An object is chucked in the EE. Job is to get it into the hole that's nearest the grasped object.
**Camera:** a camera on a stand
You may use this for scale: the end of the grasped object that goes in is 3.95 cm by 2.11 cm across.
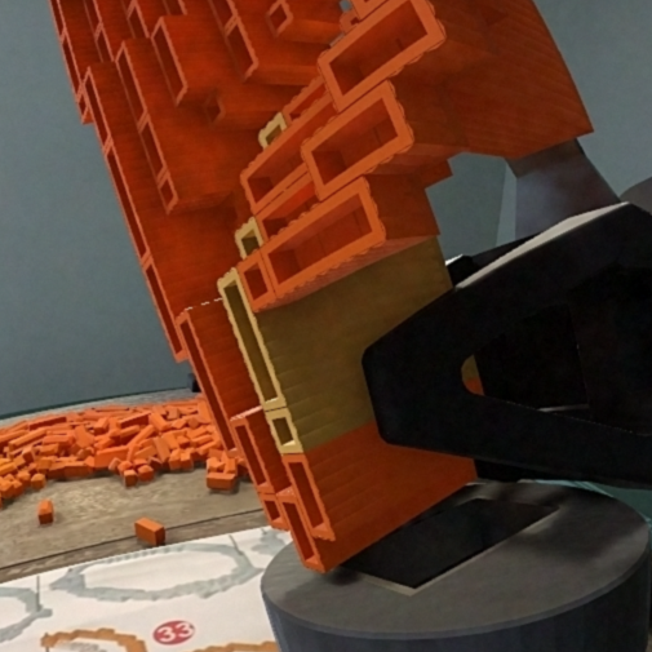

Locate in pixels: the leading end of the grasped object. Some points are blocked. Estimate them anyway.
(398, 519)
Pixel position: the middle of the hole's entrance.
(452, 533)
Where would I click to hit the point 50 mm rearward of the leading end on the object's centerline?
(310, 254)
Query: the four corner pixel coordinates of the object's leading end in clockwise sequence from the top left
(303, 567), (452, 477), (478, 479), (327, 574)
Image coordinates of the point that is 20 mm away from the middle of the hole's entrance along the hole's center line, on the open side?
(435, 431)
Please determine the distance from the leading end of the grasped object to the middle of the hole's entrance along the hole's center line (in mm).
5.4 mm
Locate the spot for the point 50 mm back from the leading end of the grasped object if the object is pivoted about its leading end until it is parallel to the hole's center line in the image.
(343, 249)
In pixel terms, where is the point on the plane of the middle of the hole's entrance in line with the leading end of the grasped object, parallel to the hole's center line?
(403, 546)
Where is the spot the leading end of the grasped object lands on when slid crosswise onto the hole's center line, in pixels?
(448, 506)
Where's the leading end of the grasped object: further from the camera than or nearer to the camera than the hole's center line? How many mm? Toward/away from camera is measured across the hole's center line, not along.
nearer, 2.7 mm
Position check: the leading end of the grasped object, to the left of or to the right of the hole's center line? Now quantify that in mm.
left, 9.5 mm
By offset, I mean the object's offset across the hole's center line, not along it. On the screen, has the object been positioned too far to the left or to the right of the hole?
It has been positioned too far to the left.
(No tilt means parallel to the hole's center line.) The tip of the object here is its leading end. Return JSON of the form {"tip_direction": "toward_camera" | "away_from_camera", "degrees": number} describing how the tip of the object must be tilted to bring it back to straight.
{"tip_direction": "toward_camera", "degrees": 4}
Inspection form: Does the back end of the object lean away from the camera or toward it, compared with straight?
The back end leans 4° toward the camera.
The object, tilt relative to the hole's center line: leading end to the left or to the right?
right
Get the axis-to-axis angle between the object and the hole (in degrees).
7 degrees
